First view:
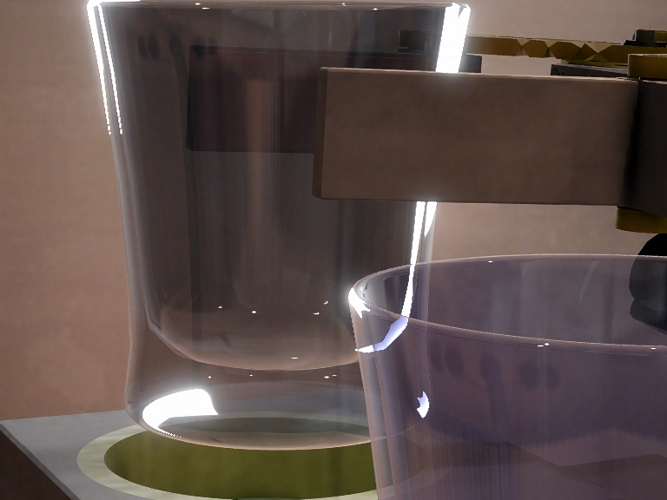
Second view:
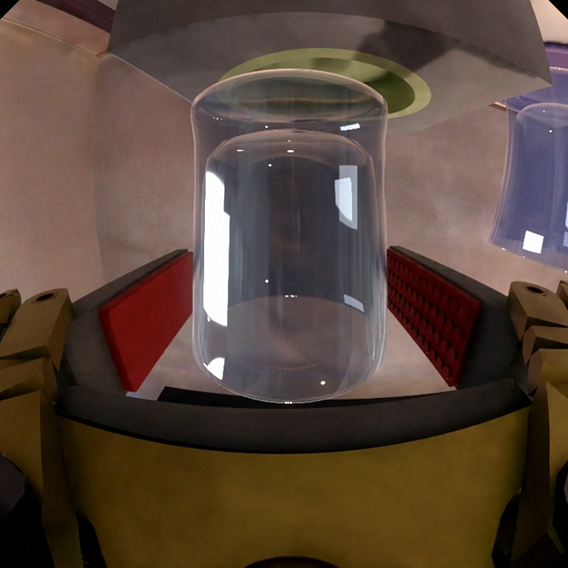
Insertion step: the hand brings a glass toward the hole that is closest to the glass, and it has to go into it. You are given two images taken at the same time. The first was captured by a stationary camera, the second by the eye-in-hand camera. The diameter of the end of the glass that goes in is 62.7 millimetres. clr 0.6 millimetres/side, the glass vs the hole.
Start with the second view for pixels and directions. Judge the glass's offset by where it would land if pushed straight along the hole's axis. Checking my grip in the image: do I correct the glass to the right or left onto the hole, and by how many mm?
Right, 11.4 mm

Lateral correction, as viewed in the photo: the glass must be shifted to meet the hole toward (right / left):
Right

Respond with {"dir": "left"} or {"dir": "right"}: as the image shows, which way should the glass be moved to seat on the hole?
{"dir": "right"}

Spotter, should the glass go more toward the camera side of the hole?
No

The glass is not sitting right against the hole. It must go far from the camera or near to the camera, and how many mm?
Far from the camera, by 7.2 mm.

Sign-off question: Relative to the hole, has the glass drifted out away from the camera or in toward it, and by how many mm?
In toward the camera, 7.2 mm
